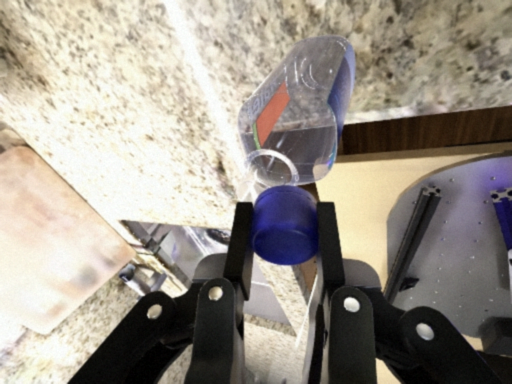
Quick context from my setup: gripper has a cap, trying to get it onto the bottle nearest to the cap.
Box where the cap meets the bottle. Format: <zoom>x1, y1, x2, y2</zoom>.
<zoom>180, 150, 350, 320</zoom>
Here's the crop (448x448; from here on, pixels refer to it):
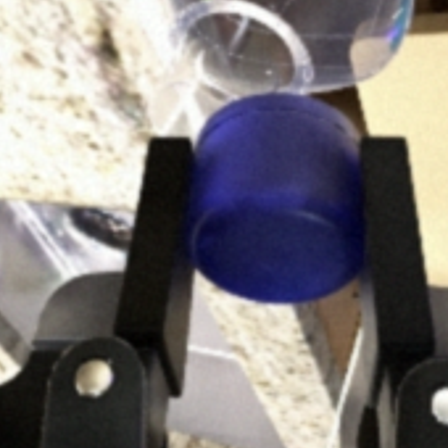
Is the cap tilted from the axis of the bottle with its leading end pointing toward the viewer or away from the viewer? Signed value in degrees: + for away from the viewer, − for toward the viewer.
7.7
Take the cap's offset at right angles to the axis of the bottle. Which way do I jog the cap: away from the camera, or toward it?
away
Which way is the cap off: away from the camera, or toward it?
toward
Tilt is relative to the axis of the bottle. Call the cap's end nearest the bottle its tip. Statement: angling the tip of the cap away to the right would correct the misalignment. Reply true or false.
true
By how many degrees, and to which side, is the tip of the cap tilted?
13.1° to the left
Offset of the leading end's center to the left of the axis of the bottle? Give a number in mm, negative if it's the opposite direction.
-14.9
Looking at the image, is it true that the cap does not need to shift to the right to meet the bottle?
Yes
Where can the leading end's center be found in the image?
[278, 155]
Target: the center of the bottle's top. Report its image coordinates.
[206, 124]
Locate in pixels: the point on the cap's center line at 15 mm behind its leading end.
[276, 219]
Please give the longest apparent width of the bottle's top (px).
128
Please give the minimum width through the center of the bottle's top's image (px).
80
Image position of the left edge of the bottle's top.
[147, 98]
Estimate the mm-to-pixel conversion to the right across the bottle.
5.1
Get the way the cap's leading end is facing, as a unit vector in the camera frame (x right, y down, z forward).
[0.10, -0.67, 0.73]
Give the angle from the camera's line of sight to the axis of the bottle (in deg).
51.0
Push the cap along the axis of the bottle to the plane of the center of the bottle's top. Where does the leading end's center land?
[285, 136]
